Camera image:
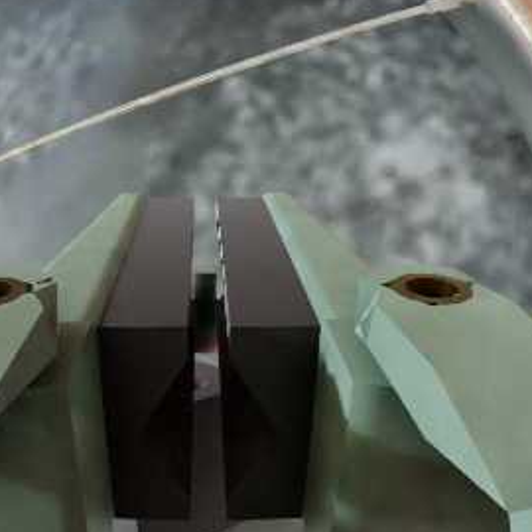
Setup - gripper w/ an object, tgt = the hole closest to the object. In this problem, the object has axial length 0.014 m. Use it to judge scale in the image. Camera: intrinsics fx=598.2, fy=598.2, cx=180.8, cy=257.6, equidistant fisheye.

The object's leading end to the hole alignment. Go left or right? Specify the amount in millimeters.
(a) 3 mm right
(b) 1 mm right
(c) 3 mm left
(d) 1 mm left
c

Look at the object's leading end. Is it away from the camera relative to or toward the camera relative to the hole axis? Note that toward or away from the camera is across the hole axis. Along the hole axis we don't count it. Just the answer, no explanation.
Toward

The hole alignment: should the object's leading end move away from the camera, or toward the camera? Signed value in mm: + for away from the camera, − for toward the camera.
7

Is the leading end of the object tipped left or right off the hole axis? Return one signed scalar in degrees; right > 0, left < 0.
-1

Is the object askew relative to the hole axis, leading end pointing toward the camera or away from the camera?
Toward
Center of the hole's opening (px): [188, 384]
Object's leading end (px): [205, 352]
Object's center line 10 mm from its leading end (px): [205, 293]
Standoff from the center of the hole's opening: 8 mm
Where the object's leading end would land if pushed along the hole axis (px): [205, 395]
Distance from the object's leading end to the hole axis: 7 mm
